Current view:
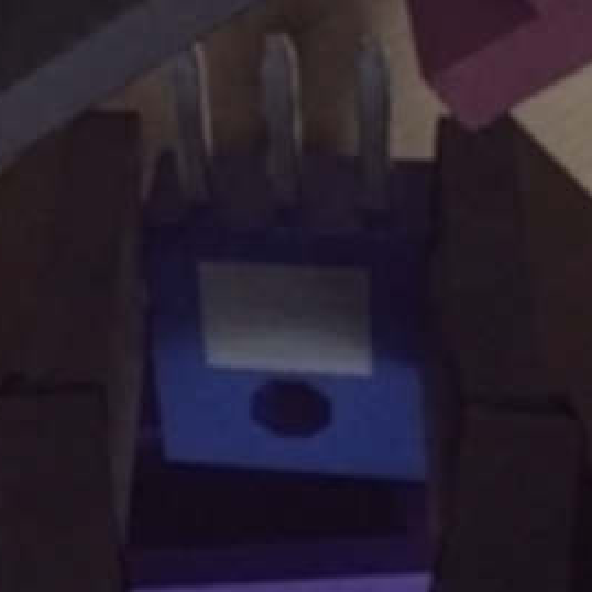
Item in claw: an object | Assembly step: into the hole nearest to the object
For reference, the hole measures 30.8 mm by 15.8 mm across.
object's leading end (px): (300, 431)
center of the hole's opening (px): (245, 481)
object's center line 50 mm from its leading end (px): (278, 28)
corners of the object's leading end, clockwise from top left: (181, 383), (435, 400), (427, 482), (164, 461)
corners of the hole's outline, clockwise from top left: (90, 431), (391, 411), (411, 534), (92, 553)
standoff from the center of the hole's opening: 1 mm
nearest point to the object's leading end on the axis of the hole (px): (244, 474)
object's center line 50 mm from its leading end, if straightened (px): (285, 39)
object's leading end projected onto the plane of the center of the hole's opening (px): (300, 437)

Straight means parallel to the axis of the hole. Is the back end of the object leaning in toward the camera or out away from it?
away

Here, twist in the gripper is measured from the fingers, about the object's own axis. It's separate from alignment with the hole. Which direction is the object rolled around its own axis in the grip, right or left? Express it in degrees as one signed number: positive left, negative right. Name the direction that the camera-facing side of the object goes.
6

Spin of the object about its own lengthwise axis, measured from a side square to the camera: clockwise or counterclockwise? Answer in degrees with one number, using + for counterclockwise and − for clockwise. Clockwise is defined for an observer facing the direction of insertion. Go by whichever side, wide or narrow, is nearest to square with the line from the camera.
-9

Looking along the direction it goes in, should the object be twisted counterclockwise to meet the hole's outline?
Yes.

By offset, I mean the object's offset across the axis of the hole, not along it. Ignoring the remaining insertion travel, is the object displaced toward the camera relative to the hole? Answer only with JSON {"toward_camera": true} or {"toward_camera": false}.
{"toward_camera": false}

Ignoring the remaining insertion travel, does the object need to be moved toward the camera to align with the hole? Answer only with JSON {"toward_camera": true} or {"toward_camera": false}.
{"toward_camera": true}
